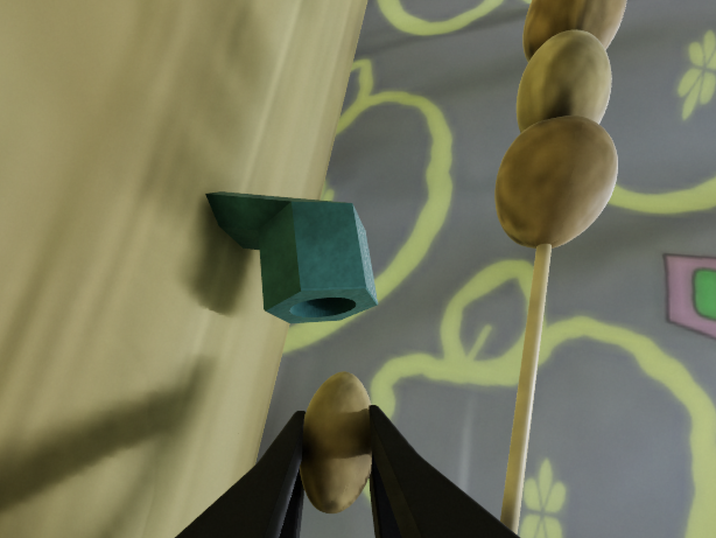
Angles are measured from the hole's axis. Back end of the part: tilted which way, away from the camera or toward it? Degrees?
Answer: Toward the camera, 20°

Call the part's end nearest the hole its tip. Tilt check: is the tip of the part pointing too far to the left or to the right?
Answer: right

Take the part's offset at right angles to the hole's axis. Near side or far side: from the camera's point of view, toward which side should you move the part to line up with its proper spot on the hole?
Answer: Near side

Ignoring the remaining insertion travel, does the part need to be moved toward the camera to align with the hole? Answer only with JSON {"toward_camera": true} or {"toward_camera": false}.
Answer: {"toward_camera": true}

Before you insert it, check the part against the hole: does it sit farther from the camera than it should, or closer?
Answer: Farther

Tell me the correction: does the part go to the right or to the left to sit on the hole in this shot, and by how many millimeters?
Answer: To the left, 4.8 millimeters
